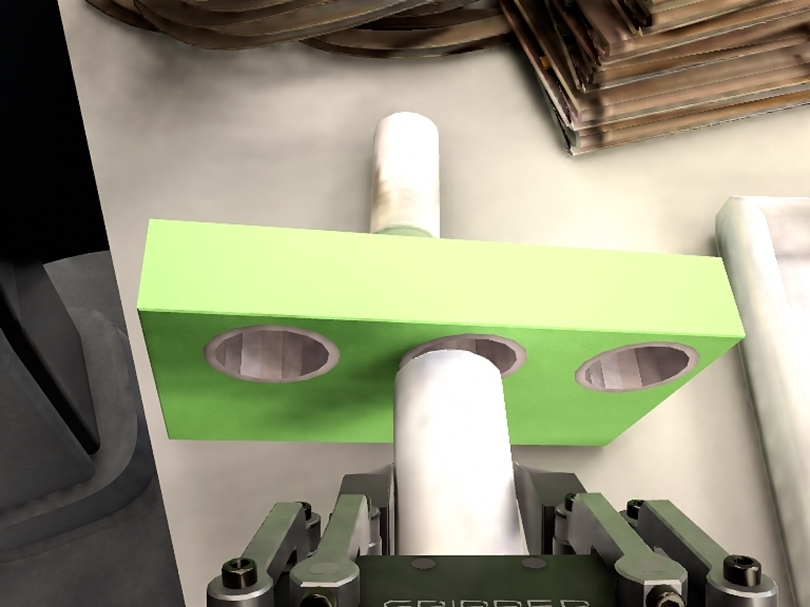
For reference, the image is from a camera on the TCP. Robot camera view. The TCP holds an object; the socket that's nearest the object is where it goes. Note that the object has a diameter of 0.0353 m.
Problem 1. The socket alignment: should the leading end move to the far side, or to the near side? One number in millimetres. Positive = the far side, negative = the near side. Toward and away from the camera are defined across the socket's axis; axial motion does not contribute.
+5

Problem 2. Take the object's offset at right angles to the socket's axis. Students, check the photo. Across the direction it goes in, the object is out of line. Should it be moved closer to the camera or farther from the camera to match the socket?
Farther

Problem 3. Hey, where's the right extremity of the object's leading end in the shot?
(499, 374)

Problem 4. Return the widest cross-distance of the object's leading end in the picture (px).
104 px

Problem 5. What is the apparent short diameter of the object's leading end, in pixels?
59 px

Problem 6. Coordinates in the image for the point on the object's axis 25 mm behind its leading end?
(451, 444)

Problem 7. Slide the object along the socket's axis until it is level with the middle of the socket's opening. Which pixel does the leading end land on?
(445, 358)

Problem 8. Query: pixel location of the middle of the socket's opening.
(463, 362)

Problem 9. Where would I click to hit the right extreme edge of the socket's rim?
(517, 358)

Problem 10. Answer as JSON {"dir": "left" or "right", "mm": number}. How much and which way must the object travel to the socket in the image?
{"dir": "right", "mm": 6}

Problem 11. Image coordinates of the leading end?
(447, 378)

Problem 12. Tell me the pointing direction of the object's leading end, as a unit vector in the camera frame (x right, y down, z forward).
[-0.02, -0.76, 0.65]

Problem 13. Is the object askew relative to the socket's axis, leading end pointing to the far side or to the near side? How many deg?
Far side, 11.4°

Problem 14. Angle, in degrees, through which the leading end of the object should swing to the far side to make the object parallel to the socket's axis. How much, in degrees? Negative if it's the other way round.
-11.4

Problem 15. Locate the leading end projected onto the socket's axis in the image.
(465, 382)
